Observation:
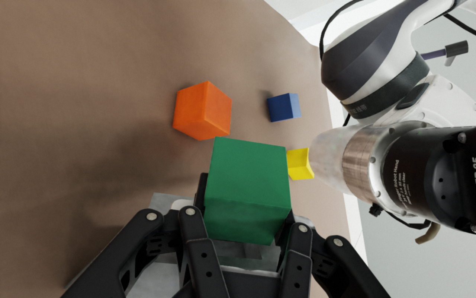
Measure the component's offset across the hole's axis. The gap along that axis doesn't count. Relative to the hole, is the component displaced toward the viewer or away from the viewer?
Away from the viewer
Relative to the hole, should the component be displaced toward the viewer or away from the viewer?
Toward the viewer
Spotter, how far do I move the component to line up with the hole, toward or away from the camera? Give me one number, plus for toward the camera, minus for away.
+8 mm
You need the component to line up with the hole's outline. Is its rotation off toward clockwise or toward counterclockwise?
It's off toward clockwise.
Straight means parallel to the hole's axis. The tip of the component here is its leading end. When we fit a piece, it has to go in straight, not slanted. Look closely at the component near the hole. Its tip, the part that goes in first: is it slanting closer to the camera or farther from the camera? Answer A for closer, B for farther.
B
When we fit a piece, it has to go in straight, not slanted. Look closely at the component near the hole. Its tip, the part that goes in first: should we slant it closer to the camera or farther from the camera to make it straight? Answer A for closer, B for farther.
A
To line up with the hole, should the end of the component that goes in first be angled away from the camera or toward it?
toward
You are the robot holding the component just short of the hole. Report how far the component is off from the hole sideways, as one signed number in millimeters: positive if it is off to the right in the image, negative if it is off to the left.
+7 mm
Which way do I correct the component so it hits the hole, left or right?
left
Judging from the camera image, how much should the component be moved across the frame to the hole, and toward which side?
7 mm toward the left
